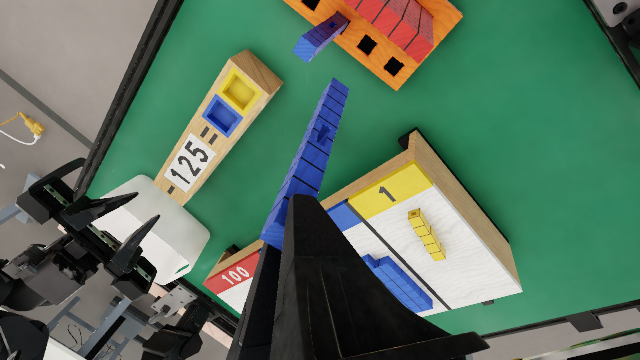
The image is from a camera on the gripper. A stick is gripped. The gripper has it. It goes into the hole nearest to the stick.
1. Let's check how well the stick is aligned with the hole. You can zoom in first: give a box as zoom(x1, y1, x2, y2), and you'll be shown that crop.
zoom(260, 20, 400, 160)
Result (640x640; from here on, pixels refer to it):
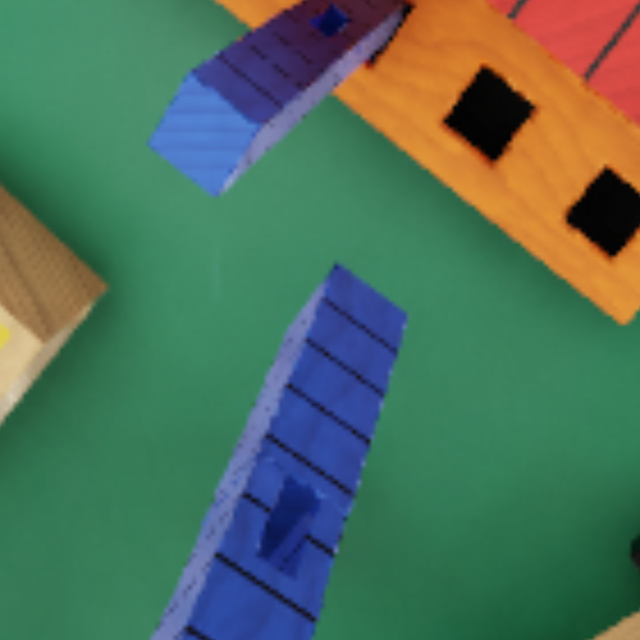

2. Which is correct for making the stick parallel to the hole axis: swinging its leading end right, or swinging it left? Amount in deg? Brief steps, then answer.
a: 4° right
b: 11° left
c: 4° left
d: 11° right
Leading end at x=348, y=321
50 mm back along its center line: x=289, y=479
If it were straight, that would be at x=261, y=451
The difference has a component of 27.7 px right
At about 7.35 px/mm, that's 27.7 / 7.35 = 3.8 mm
Its rear end leans asin(3.8 / 50) = 4° that way, so its leading end points left
So: a

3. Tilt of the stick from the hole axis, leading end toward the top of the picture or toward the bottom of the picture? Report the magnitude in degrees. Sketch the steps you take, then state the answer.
Leading end at x=348, y=321
50 mm back along its center line: x=289, y=479
If it were straight, that would be at x=261, y=451
The difference has a component of 26.1 px toward the bottom of the picture
At about 6.96 px/mm, that's 26.1 / 6.96 = 3.8 mm
Its rear end leans asin(3.8 / 50) = 4° that way, so its leading end points toward the top of the picture
So: up, 4°

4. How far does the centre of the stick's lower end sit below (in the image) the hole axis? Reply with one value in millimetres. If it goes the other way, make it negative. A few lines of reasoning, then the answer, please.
Leading end at x=348, y=321, hole at x=488, y=115
Gap along the axis ≈ 132.7 mm
Pushed straight in, it lands at x=479, y=124
Its miss has a component of 10.0 px toward the bottom of the picture
Scale that way ≈ 4.63 px/mm
Offset = 10.0 / 4.63 = 2.2 mm
So: 2.2
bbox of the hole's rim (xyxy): [438, 61, 539, 167]
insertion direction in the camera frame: [0.27, -0.56, 0.78]
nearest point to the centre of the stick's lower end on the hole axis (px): x=359, y=309
